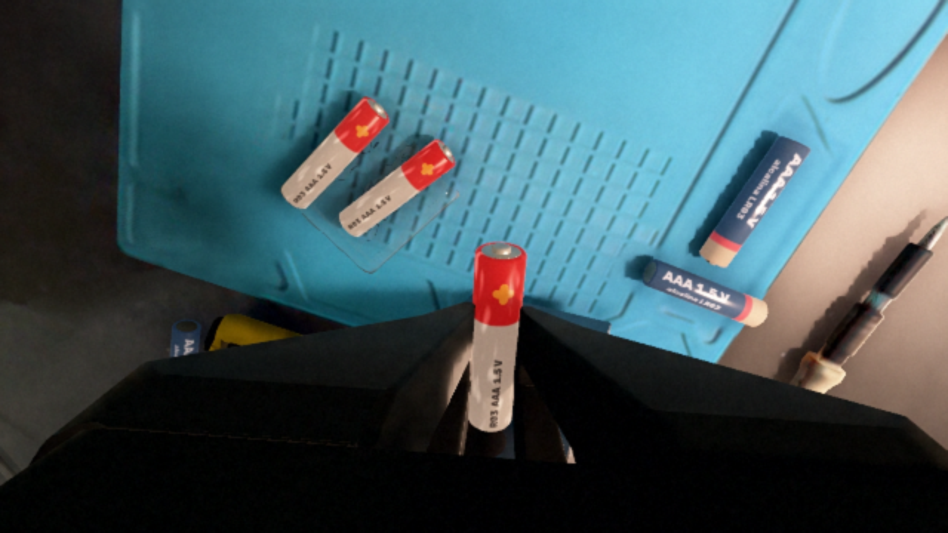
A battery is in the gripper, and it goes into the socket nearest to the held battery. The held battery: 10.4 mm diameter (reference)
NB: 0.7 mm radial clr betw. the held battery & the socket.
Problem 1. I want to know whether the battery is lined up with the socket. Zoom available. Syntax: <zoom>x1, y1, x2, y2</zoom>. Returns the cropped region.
<zoom>350, 210, 600, 460</zoom>
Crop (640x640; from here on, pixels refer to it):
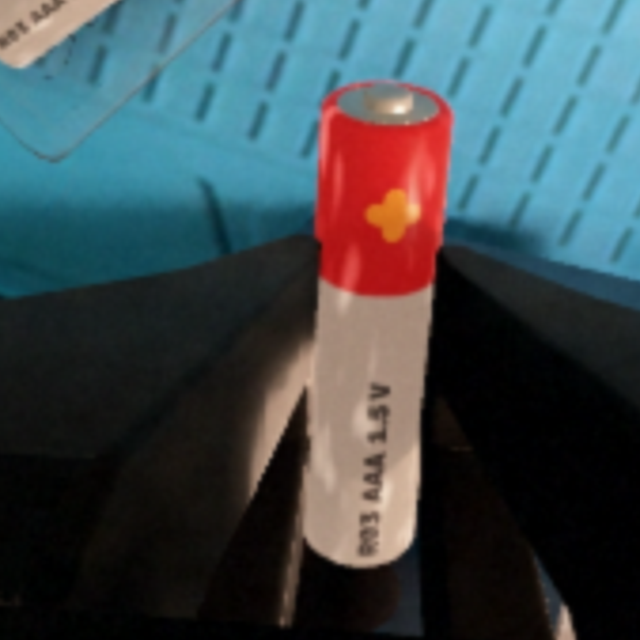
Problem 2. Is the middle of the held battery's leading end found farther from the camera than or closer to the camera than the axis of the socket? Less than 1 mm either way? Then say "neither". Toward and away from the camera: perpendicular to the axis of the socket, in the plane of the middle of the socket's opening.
farther
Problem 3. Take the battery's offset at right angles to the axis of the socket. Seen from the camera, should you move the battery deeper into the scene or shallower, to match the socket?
Shallower
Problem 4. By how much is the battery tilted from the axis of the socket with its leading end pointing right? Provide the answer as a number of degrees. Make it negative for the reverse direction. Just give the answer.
0
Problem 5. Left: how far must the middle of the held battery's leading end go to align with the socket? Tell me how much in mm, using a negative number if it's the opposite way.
1.7
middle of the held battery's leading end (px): [357, 530]
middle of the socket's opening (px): [335, 587]
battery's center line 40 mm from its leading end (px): [385, 137]
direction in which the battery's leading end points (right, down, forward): [-0.04, 0.91, 0.41]
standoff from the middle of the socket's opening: 2.6 mm
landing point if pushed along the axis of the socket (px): [356, 552]
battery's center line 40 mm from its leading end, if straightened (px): [384, 137]
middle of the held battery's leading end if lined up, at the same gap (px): [337, 565]
